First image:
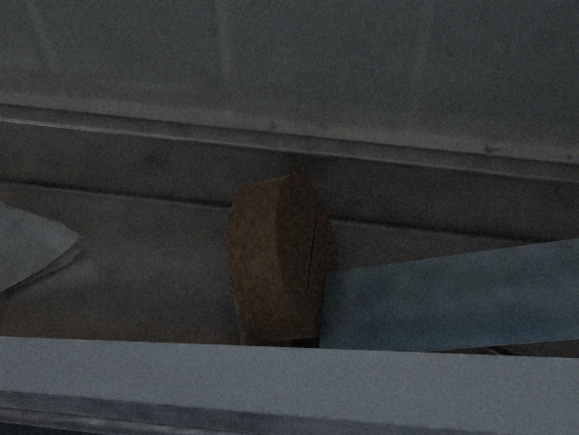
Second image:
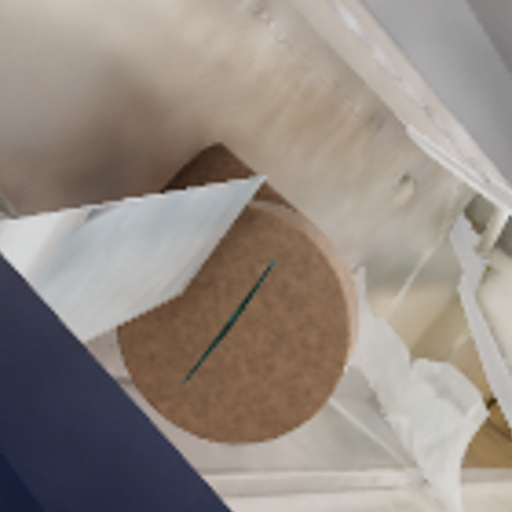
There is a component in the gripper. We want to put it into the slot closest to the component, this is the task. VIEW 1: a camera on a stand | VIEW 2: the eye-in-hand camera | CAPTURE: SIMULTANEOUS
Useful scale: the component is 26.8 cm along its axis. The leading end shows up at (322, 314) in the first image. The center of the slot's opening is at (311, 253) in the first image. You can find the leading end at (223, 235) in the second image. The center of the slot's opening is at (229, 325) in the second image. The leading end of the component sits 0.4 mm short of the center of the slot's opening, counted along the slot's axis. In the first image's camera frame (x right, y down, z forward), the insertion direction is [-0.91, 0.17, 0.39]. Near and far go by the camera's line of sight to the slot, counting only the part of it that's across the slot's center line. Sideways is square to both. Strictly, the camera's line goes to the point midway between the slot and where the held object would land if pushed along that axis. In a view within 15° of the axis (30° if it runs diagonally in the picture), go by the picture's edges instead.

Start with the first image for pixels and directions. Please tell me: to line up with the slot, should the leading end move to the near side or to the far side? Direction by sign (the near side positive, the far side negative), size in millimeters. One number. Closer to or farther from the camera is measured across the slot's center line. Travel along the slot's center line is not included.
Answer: 2
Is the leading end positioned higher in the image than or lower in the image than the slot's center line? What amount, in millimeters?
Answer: lower, 30 mm
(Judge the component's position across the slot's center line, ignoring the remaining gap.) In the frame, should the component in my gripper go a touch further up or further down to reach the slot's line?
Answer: up
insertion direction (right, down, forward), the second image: [0.27, -0.04, 0.96]
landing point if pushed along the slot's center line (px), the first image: (321, 314)
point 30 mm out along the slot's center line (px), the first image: (369, 244)
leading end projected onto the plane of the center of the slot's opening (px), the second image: (223, 235)
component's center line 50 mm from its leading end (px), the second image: (176, 251)
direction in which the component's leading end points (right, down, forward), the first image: [-0.91, 0.16, 0.37]
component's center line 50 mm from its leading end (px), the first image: (423, 303)
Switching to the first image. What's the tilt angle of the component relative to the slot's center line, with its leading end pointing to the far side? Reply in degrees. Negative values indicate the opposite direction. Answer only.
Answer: -1
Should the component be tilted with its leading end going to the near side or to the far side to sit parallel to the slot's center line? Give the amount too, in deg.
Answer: far side, 1°
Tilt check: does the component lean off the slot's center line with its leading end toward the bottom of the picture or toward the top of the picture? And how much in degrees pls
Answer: up, 1°
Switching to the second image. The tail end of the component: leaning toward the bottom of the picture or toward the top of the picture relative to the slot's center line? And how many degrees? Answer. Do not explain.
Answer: up, 1°
